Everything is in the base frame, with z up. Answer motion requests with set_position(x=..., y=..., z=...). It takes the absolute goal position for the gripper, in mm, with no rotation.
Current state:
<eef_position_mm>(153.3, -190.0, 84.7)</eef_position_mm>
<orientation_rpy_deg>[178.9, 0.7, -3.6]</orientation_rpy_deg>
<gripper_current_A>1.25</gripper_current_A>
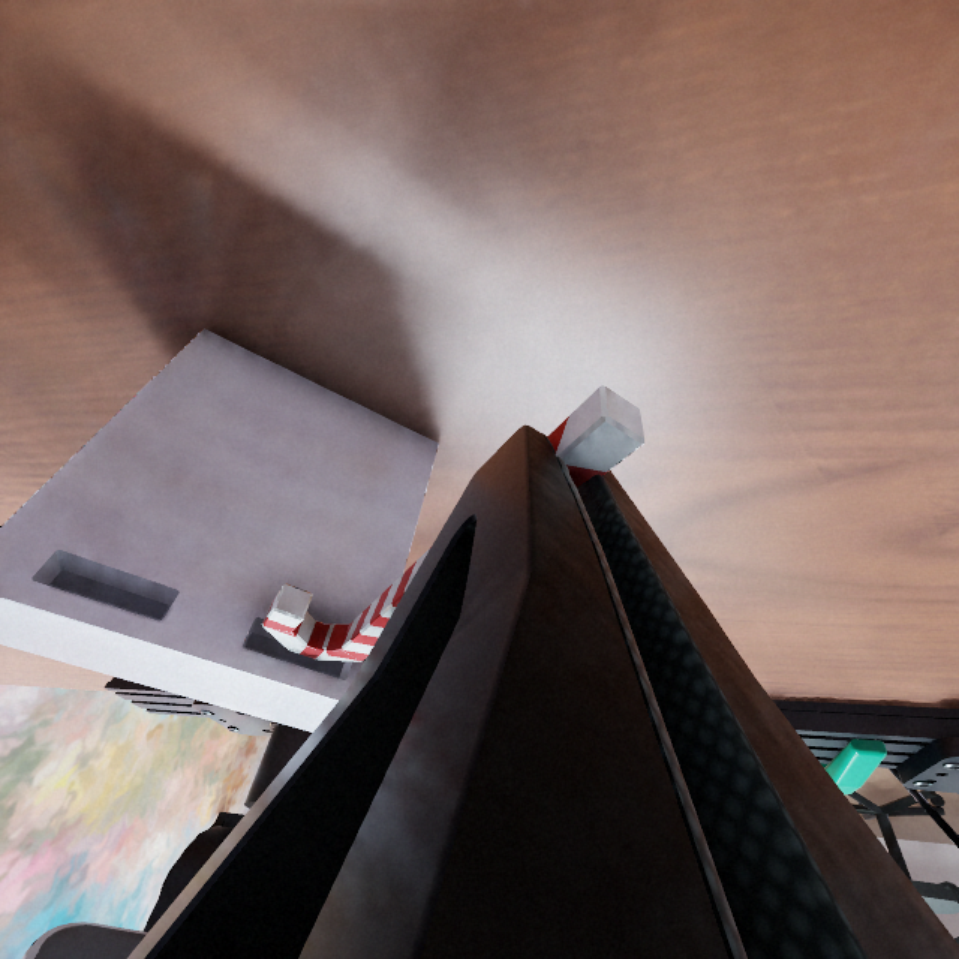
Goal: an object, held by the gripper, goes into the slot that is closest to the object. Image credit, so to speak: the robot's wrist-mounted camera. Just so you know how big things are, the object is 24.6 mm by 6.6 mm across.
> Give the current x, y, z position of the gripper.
(153.3, -190.0, 84.7)
